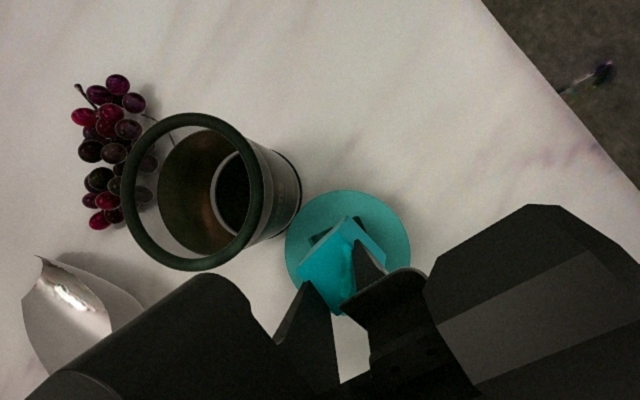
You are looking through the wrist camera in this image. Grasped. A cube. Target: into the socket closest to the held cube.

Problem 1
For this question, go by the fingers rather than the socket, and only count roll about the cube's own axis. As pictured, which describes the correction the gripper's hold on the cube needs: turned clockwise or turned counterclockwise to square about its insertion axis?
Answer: It needs to be turned clockwise.
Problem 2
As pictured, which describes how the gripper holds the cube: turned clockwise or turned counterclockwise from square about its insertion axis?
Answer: It's held turned counterclockwise from square.
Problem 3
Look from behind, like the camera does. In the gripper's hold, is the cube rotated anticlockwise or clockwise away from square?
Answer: It's rotated anticlockwise by 6 degrees.
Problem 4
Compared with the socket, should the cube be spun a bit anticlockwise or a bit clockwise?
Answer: clockwise
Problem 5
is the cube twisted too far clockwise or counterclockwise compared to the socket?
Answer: counterclockwise
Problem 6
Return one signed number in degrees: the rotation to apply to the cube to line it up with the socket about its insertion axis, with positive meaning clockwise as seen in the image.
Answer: 18
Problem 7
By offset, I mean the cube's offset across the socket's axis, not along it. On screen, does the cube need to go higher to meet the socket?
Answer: No
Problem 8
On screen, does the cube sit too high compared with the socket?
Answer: Yes
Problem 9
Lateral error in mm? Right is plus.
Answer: 3.4 mm
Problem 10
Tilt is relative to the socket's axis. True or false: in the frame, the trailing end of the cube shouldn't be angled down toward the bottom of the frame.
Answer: True
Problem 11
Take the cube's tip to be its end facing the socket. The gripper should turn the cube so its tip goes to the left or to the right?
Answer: So the tip goes to the left.
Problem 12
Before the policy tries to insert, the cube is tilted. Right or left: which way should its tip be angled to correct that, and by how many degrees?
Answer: Left, 7 degrees
